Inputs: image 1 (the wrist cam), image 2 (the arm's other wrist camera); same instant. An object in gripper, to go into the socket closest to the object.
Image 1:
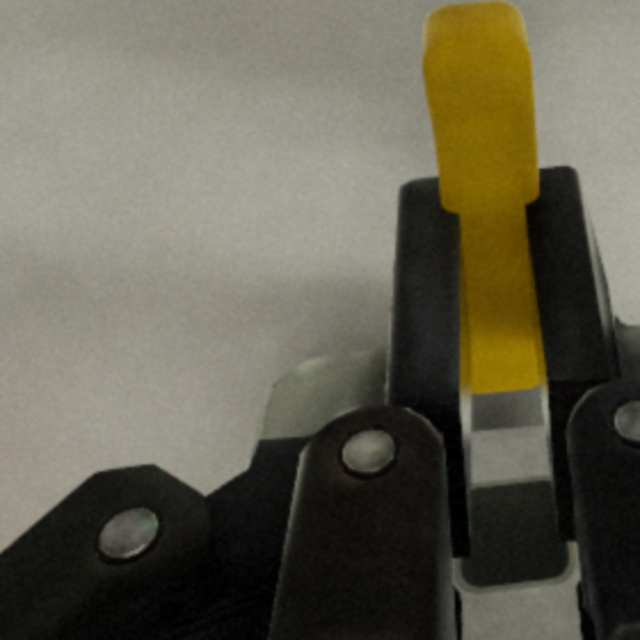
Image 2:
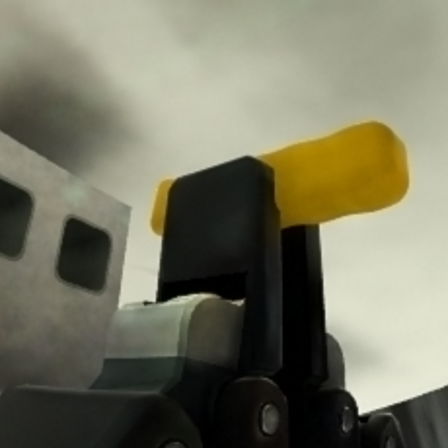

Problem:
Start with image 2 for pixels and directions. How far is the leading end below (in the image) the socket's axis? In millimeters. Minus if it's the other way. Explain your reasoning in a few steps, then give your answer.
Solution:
Leading end at (165,214), socket at (85,255)
Gap along the axis ≈ 24.9 mm
Pushed straight in, it lands at (89,231)
Its miss has a component of 22.4 px up in the image
Scale that way ≈ 4.14 px/mm
Offset = 22.4 / 4.14 = 5.4 mm
Answer: -5.4
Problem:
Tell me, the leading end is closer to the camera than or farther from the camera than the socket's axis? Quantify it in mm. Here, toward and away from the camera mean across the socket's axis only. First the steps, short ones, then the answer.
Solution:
Image 2: leading end at (165,214), socket at (85,255)
Image 1: leading end at (502,364), socket at (513,531)
Let g be the gap along the axis, d the offset away from image 2's camera, and s the offset downward in image 2
s ≈ -5.4 mm
In image 2 it looks 18.3 mm out along the axis: 0.65 g + 0.76 d + 0.02 s = 18.3
In image 1 it looks -0.1 mm across the axis (right is positive): 0.87 d + 0.49 s = -0.1
Solving: g = 24.9 mm, d = 2.9 mm
Answer: Farther, 2.9 mm
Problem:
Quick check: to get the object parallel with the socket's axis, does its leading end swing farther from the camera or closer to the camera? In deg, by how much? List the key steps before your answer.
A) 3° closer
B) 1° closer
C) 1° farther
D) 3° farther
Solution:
If it were straight, the object would be seen about 50° from end-on
It's seen about 47° from end-on
Its rear end leans 50 - 47 = 3° closer to the camera, so its leading end points farther from the camera
Answer: A
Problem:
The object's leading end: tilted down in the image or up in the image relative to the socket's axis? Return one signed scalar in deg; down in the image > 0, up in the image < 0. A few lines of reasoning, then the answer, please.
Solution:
Leading end at (165,214)
50 mm back along its center line: (388,161)
If it were straight, that would be at (388,150)
The difference has a component of 11.1 px down in the image
At about 5.92 px/mm, that's 11.1 / 5.92 = 1.9 mm
Its rear end leans asin(1.9 / 50) = 2° that way, so its leading end points up in the image
Answer: -2
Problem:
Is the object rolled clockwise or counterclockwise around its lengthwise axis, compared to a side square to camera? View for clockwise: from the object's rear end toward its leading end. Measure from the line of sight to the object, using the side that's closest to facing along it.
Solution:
Clockwise
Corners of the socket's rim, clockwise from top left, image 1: (458,488), (560,478), (572,578), (461,589)
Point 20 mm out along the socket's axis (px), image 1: (506,427)
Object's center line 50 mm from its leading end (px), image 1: (472,39)
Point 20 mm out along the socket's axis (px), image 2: (145,244)
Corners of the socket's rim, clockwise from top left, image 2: (67,213), (111,235), (103,295), (55,276)
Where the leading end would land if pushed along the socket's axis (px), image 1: (510,494)
